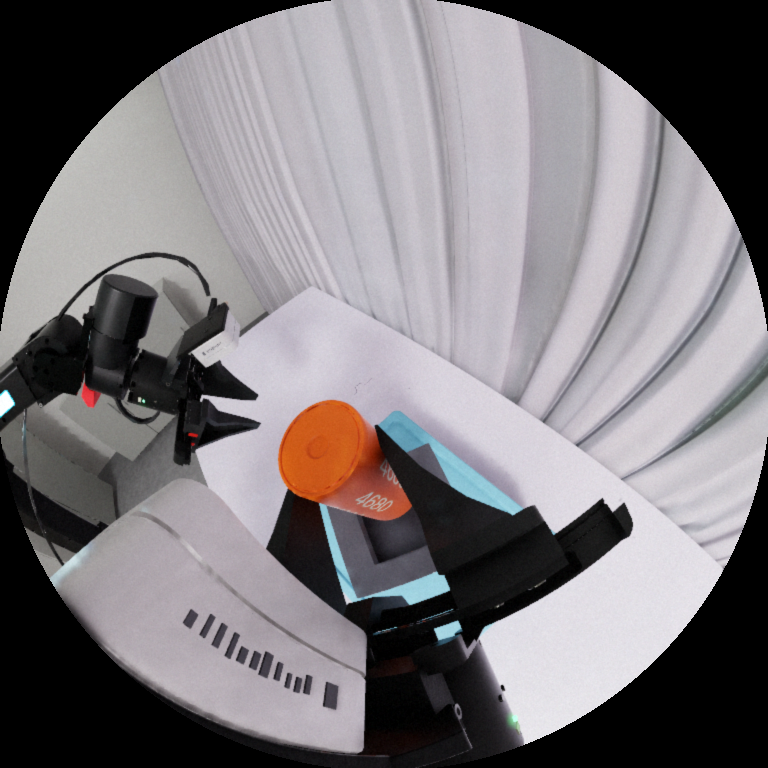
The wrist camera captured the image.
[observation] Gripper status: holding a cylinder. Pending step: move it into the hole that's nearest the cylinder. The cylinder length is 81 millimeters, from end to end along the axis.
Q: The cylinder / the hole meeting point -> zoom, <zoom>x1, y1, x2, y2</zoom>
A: <zoom>250, 380, 510, 640</zoom>
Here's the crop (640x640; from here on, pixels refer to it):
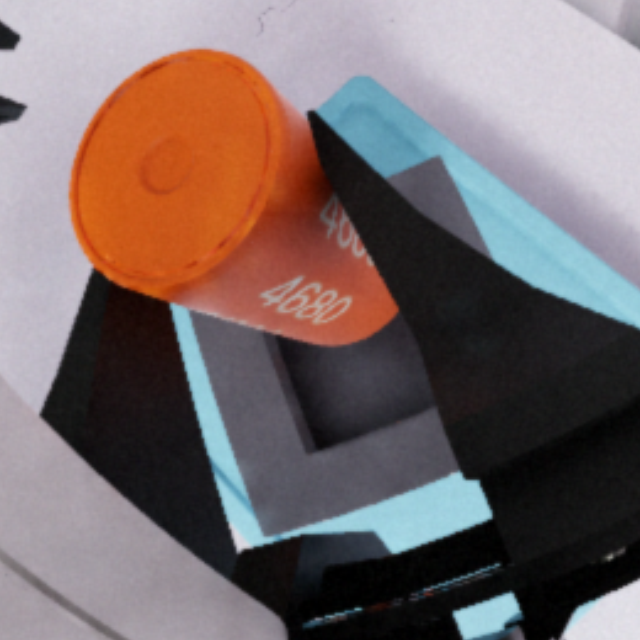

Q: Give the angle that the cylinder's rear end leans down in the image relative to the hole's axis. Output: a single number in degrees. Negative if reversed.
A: +1

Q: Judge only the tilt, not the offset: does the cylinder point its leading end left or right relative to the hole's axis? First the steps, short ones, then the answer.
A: Leading end at (335, 263)
50 mm back along its center line: (248, 213)
If it were straight, that would be at (294, 204)
The difference has a component of 47.3 px left
At about 4.62 px/mm, that's 47.3 / 4.62 = 10.2 mm
Its rear end leans asin(10.2 / 50) = 12° that way, so its leading end points right
=> right

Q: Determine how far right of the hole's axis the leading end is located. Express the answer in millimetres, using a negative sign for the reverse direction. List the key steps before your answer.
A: Leading end at (335, 263), hole at (358, 344)
Gap along the axis ≈ 12.2 mm
Pushed straight in, it lands at (342, 273)
Its miss has a component of 15.2 px left
Scale that way ≈ 3.47 px/mm
Offset = 15.2 / 3.47 = 4.4 mm
=> -4.4

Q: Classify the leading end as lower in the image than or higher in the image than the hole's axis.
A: higher

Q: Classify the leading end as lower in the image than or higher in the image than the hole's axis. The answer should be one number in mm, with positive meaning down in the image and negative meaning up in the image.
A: -21.5
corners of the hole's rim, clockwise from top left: (249, 297), (405, 234), (477, 388), (306, 455)
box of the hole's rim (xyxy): [249, 234, 477, 455]
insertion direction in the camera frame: [0.18, 0.59, 0.79]
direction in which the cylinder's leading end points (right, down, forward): [0.38, 0.54, 0.76]
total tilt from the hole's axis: 12 degrees
